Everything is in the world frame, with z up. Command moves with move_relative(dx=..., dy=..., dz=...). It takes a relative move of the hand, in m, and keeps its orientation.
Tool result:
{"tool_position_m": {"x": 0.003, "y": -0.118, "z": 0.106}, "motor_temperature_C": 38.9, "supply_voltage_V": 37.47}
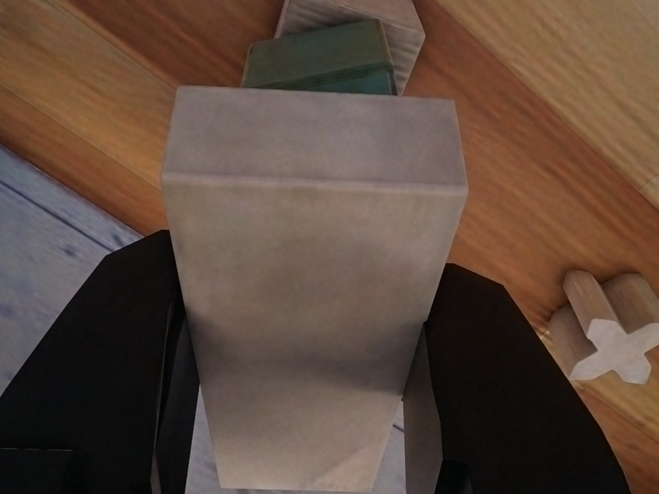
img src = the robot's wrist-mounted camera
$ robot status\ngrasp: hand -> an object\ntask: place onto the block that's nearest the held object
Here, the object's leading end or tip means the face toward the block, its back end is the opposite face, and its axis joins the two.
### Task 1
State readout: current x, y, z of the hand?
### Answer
{"x": 0.003, "y": -0.118, "z": 0.106}
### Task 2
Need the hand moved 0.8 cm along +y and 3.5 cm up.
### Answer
move_relative(dx=0.000, dy=0.008, dz=0.035)
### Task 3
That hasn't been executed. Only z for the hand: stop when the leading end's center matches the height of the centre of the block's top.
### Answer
move_relative(dx=0.000, dy=0.000, dz=-0.035)
